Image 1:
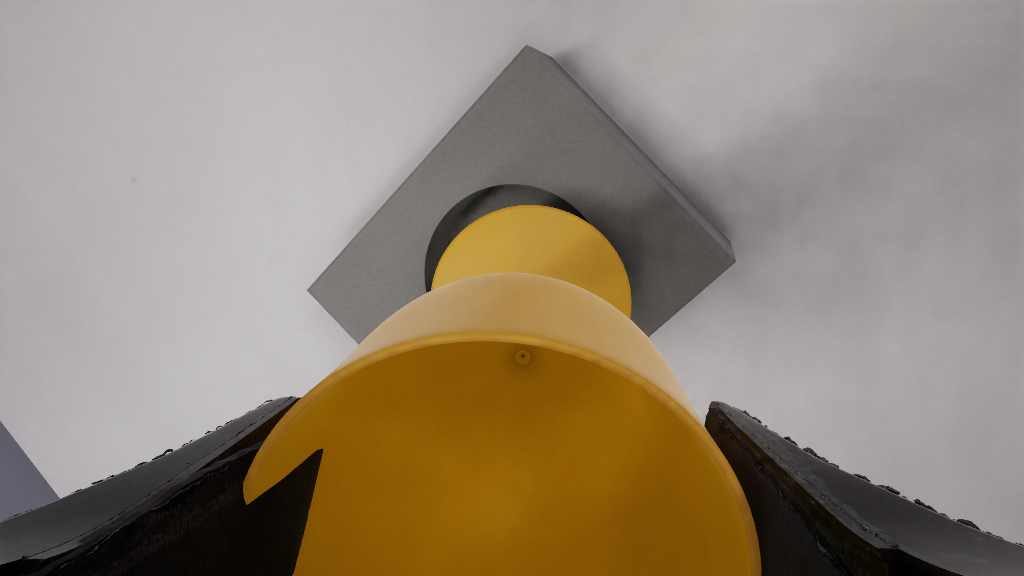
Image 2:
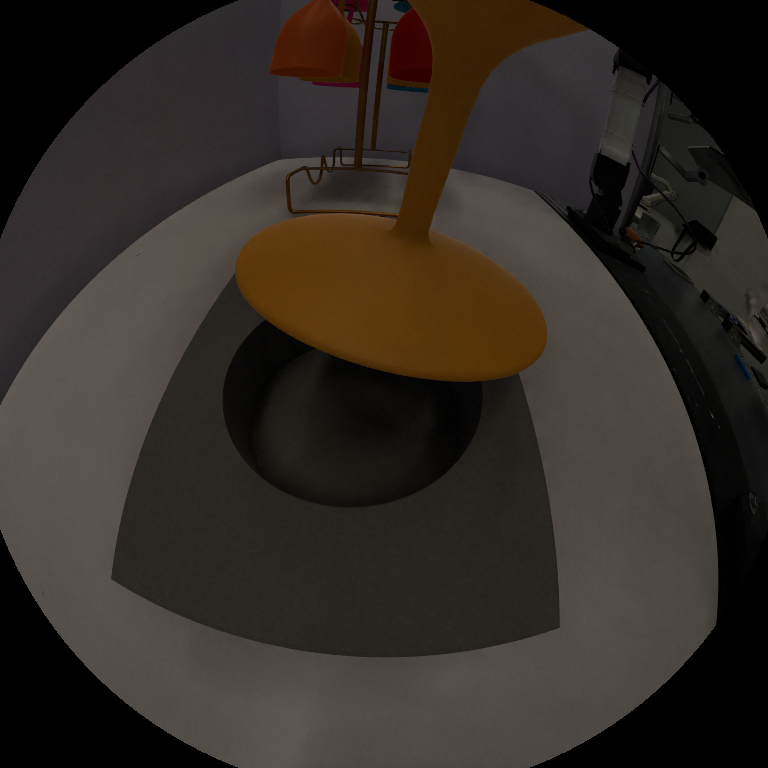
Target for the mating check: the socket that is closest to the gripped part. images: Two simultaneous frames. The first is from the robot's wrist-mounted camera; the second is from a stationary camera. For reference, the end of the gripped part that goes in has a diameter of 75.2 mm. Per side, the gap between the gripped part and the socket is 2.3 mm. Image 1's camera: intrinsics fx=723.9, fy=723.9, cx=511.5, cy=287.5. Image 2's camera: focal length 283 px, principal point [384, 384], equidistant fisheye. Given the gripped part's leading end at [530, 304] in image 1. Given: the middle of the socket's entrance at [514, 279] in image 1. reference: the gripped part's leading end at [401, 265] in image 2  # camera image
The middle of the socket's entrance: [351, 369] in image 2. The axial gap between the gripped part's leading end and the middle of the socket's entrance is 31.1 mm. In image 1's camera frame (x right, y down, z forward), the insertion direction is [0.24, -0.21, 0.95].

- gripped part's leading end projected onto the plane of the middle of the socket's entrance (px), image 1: [546, 287]

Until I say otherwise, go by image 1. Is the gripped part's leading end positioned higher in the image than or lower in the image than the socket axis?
lower

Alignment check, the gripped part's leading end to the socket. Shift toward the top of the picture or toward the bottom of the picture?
up
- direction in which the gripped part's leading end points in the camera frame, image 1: [0.06, -0.24, 0.97]

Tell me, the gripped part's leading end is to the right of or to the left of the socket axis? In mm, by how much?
right, 13.9 mm

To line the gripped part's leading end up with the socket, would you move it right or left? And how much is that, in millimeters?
left, 13.9 mm

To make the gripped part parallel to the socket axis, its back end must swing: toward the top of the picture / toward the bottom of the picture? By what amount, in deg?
up, 1°
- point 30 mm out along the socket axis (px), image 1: [495, 295]
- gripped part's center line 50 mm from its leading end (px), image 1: [524, 347]
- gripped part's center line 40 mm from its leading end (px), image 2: [449, 103]
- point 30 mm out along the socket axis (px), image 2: [349, 284]

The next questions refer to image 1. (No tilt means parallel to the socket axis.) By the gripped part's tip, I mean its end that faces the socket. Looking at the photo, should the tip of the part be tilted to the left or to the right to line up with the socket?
To the right.
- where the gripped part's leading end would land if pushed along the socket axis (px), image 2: [390, 352]

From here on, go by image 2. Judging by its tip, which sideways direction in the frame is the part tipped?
Left

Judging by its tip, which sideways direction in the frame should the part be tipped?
Right
